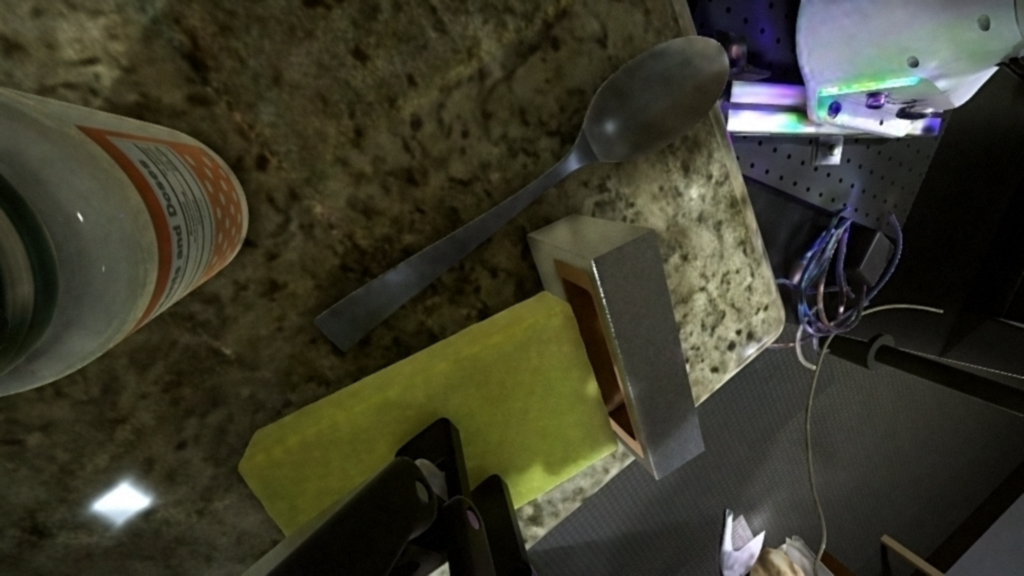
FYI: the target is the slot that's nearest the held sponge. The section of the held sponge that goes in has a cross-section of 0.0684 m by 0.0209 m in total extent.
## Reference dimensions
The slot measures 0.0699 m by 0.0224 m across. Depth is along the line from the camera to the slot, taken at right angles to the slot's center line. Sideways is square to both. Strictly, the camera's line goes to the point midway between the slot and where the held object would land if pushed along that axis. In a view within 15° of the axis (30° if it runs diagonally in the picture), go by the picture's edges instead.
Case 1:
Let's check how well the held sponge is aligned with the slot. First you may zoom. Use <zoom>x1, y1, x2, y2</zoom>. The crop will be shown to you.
<zoom>220, 96, 700, 576</zoom>
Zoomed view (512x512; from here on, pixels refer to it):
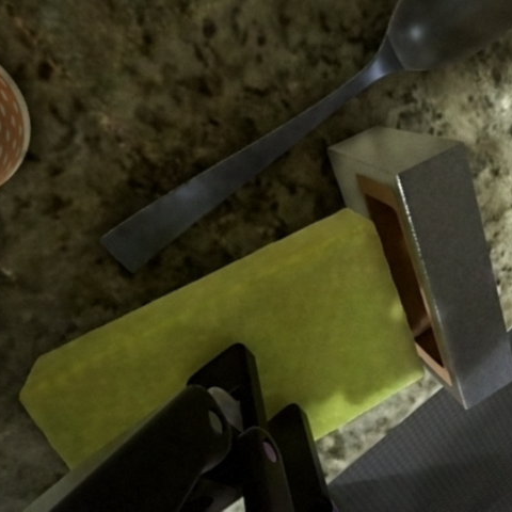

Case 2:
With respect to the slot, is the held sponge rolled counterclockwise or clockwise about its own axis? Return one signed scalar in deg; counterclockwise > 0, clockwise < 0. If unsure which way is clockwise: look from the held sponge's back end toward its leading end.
2.6

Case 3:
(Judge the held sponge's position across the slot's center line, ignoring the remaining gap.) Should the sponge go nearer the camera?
Yes

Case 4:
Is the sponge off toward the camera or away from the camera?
away from the camera

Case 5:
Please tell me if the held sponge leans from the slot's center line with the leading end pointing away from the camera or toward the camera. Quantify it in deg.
0.2 degrees away
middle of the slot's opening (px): [405, 283]
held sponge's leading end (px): [389, 291]
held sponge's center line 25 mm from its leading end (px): [331, 323]
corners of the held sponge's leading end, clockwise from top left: [350, 205], [375, 219], [428, 375], [400, 347]
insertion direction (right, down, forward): [0.88, -0.42, 0.21]
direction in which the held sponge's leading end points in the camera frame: [0.88, -0.42, 0.21]
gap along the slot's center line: 5.5 mm
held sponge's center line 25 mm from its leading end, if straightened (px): [331, 323]
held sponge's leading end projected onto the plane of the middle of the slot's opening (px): [402, 284]
